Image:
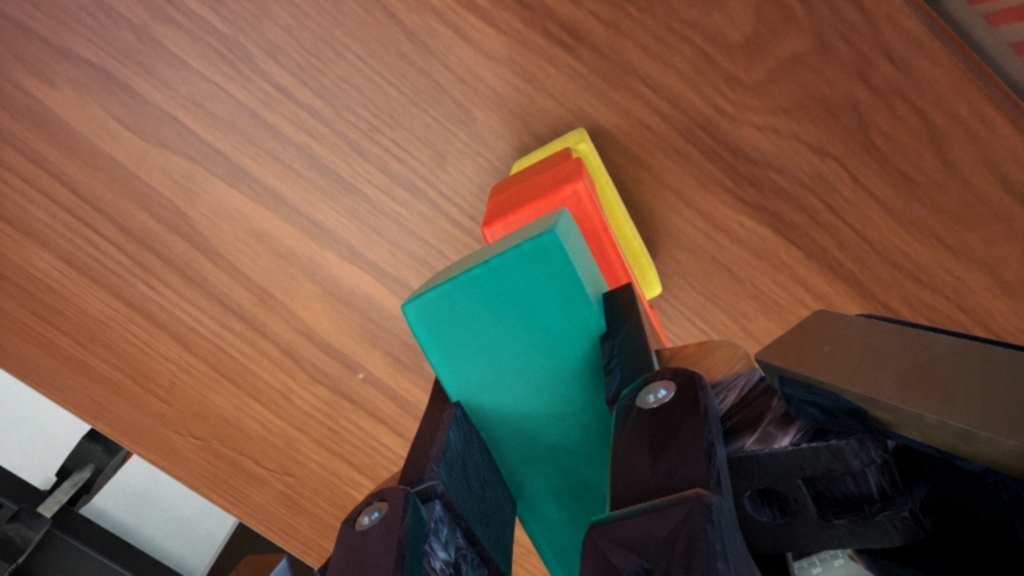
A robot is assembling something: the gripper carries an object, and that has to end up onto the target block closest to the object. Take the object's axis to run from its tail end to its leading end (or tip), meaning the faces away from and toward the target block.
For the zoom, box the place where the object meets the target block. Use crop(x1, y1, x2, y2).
crop(230, 76, 730, 576)
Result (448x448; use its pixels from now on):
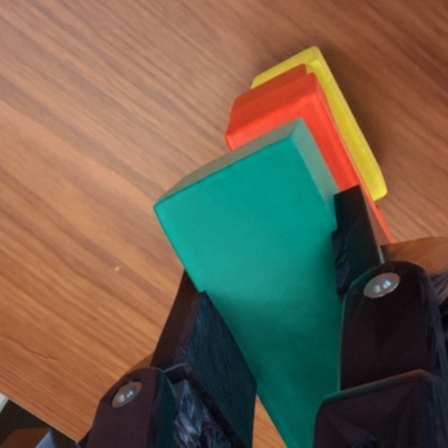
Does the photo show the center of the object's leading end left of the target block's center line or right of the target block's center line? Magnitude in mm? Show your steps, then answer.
Leading end at (304, 259), target block at (313, 205)
Gap along the axis ≈ 38.4 mm
Pushed straight on, it lands at (303, 195)
Its miss has a component of 9.7 px left
Scale that way ≈ 3.52 px/mm
Offset = 9.7 / 3.52 = 2.8 mm
Answer: Left, 2.8 mm
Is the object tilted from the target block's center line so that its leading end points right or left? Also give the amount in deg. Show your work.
Leading end at (304, 259)
20 mm back along its center line: (299, 295)
If it were straight, that would be at (305, 308)
The difference has a component of 6.0 px left
At about 5.11 px/mm, that's 6.0 / 5.11 = 1.2 mm
Its tail end leans asin(1.2 / 20) = 3° that way, so its leading end points right
Answer: Right, 3 degrees
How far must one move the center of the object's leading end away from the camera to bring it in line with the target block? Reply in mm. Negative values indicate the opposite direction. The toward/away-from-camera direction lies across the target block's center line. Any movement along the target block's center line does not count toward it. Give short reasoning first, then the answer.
Leading end at (304, 259), target block at (313, 205)
Gap along the axis ≈ 38.4 mm
Pushed straight on, it lands at (303, 195)
Its miss has a component of 10.4 px towards the camera
Scale that way ≈ 3.23 px/mm
Offset = 10.4 / 3.23 = 3.2 mm
Answer: 3.2
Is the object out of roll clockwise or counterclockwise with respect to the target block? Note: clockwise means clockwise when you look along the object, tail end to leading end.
Counterclockwise
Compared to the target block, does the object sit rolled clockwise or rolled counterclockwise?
Counterclockwise
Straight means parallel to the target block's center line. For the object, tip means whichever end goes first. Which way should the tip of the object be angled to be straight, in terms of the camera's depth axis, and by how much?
Toward the camera, 8°
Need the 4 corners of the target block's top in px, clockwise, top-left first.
(219, 136), (317, 90), (402, 269), (311, 305)
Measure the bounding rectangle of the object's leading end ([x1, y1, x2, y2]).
[187, 114, 420, 390]
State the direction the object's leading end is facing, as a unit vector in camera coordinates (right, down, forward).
[0.14, -0.24, 0.96]
